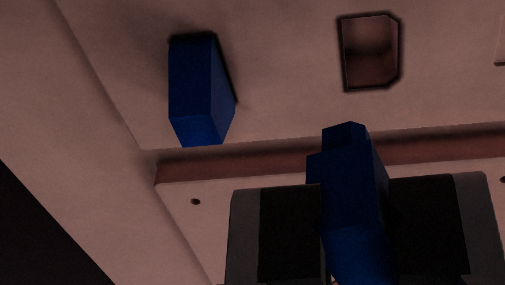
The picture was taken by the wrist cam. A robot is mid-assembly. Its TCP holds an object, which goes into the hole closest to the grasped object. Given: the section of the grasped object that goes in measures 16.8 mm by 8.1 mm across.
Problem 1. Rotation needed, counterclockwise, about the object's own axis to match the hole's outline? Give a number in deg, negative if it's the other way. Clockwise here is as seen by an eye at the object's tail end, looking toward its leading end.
-16
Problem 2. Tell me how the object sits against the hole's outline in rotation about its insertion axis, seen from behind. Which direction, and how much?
Counterclockwise, 16 degrees
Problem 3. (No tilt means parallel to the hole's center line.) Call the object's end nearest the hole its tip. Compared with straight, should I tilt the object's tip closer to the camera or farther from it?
Closer to the camera.
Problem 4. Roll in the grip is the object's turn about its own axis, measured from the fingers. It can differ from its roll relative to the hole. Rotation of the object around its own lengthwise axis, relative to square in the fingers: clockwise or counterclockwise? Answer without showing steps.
counterclockwise
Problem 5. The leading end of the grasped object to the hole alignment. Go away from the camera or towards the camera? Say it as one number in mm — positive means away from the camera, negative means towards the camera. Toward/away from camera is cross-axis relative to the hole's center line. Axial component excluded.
-4.3
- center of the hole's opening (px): [371, 54]
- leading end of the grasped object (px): [355, 152]
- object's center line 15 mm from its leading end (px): [359, 212]
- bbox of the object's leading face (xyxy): [321, 120, 384, 181]
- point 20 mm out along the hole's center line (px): [379, 123]
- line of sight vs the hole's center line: 41 deg
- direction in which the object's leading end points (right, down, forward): [0.06, -0.73, 0.69]
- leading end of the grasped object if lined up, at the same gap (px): [381, 135]
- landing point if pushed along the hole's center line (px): [348, 72]
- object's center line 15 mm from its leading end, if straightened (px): [361, 217]
